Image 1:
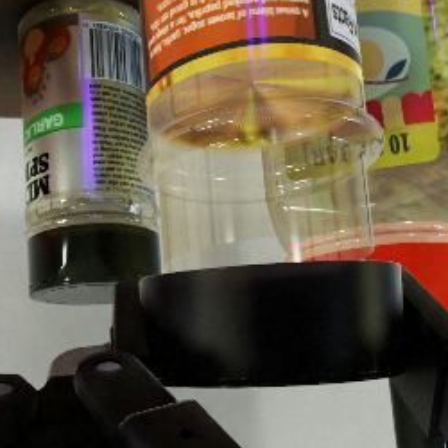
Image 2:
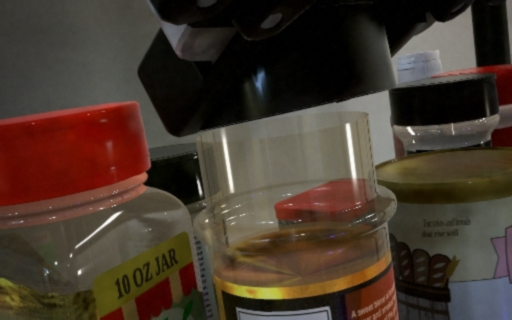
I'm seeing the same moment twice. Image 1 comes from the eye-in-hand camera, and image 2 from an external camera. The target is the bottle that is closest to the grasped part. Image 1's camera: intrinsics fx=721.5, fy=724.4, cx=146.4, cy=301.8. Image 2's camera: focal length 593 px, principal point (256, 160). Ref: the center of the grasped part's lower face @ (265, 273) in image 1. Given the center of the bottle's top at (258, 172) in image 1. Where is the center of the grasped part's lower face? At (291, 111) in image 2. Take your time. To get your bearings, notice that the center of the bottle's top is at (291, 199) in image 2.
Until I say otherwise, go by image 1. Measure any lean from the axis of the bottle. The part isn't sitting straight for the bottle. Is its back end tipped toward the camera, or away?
Away
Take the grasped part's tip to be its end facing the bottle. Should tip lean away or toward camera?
away
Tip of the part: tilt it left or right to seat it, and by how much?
Left by 2°
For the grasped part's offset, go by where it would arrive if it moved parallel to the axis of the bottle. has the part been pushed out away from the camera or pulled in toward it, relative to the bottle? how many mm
pulled in toward the camera, 3.4 mm
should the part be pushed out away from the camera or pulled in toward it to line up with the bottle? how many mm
pushed out away from the camera, 3.4 mm
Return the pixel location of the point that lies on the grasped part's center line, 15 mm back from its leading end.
(269, 342)
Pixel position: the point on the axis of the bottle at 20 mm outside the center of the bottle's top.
(266, 259)
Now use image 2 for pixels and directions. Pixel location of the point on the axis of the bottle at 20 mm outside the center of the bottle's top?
(281, 127)
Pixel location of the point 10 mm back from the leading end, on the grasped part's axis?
(283, 74)
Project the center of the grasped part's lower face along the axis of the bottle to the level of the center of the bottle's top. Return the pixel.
(303, 199)
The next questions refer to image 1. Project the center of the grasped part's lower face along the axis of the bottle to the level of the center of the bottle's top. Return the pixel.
(256, 168)
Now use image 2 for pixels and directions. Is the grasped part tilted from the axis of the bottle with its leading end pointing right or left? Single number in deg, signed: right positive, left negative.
4
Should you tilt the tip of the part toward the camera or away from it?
away
